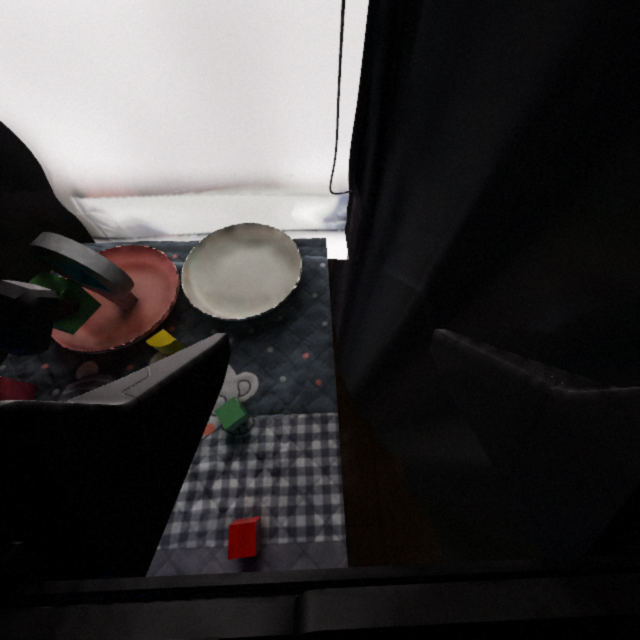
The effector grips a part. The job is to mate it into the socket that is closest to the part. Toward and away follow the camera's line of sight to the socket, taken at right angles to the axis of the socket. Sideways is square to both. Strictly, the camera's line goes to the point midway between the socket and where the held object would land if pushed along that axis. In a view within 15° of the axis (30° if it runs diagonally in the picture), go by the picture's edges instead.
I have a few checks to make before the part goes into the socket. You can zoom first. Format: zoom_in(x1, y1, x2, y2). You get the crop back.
zoom_in(0, 240, 130, 370)
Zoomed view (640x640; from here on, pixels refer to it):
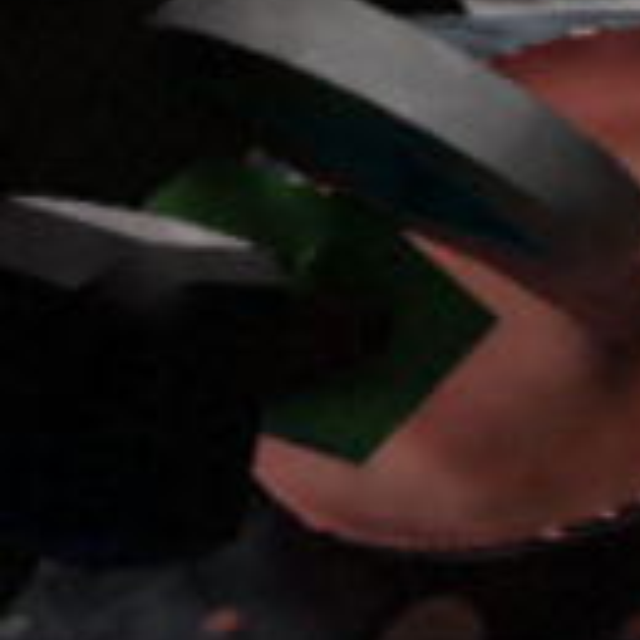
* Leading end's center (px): [362, 240]
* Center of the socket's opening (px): [395, 177]
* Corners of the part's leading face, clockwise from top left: [205, 151], [369, 201], [503, 320], [355, 273]
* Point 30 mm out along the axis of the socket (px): [315, 268]
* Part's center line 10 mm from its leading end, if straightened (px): [335, 271]
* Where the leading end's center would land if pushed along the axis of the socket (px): [408, 186]
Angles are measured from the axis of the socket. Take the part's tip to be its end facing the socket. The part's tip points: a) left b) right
b
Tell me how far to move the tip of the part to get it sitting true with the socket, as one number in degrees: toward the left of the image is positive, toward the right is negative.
5°
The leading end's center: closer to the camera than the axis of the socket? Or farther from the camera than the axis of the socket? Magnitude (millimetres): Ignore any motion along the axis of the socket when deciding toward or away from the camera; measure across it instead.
Unclear from this view: somewhere between 10 mm closer and 13 mm farther. I'd look again from closer, or from another side.
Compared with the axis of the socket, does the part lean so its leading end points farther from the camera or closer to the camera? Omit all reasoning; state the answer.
Farther
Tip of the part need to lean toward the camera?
Yes
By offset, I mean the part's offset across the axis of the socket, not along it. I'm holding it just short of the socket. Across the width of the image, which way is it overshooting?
To the right.
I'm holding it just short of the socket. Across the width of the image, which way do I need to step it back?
To the left.
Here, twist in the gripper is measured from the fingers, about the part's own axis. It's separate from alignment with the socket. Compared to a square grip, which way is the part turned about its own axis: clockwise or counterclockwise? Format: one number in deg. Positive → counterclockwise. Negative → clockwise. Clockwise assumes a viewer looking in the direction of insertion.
-1
